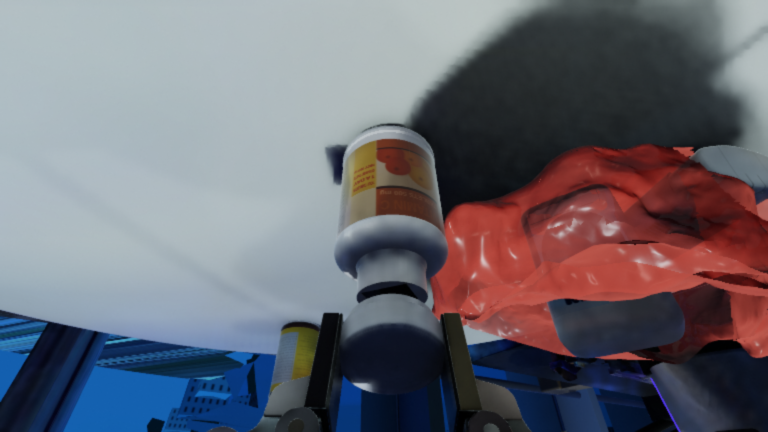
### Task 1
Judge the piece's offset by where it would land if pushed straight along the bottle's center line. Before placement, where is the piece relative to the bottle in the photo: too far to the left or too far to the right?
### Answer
It's too far to the left.
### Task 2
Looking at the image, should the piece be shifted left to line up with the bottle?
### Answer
No
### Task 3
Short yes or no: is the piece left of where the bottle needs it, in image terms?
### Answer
Yes
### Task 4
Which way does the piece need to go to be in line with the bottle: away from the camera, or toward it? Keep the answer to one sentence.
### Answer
It needs to go away from the camera.
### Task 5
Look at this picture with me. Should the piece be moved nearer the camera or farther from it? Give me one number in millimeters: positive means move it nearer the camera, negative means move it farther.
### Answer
-8 mm
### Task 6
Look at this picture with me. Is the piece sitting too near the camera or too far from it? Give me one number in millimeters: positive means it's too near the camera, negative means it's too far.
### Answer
+8 mm
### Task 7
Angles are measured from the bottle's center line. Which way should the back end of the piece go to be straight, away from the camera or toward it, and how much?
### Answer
Away from the camera, 21 degrees.
